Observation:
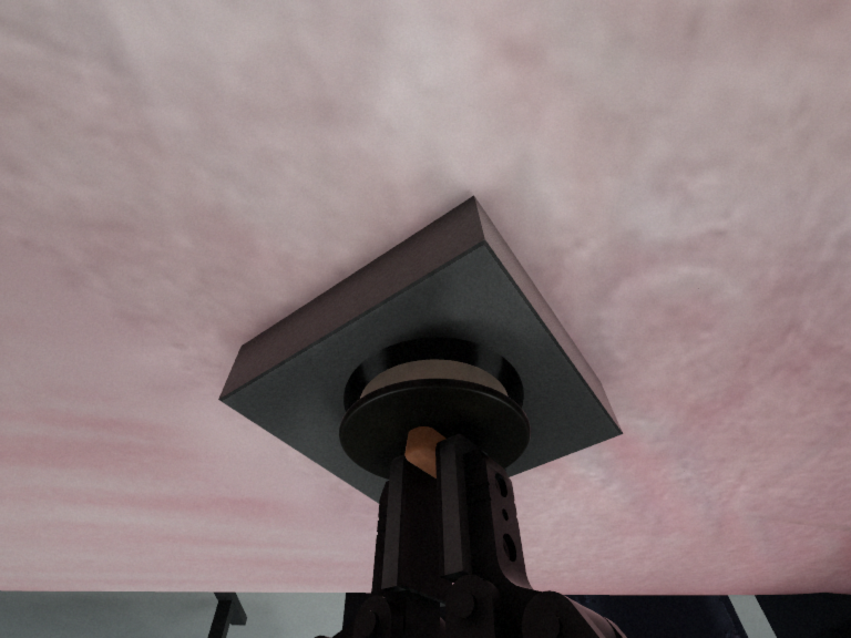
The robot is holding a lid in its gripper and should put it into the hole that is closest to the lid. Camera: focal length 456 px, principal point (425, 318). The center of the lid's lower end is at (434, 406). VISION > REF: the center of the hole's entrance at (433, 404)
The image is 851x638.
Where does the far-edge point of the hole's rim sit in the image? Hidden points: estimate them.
(436, 456)
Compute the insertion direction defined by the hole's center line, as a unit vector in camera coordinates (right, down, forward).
[-0.02, -0.63, 0.77]
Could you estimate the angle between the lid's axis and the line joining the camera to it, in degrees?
55°
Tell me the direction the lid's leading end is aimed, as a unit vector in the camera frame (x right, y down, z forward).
[0.00, -0.70, 0.71]
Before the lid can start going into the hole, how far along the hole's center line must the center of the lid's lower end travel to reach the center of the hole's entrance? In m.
0.0030 m
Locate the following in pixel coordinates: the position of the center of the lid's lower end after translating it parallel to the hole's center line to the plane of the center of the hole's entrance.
(433, 399)
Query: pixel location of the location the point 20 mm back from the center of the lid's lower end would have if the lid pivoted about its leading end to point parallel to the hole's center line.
(436, 459)
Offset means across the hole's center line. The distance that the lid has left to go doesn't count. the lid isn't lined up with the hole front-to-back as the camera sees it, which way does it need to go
back, away from the camera
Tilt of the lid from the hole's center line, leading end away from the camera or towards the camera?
towards
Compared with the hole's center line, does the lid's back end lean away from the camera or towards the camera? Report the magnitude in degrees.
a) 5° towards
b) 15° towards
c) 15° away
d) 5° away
d
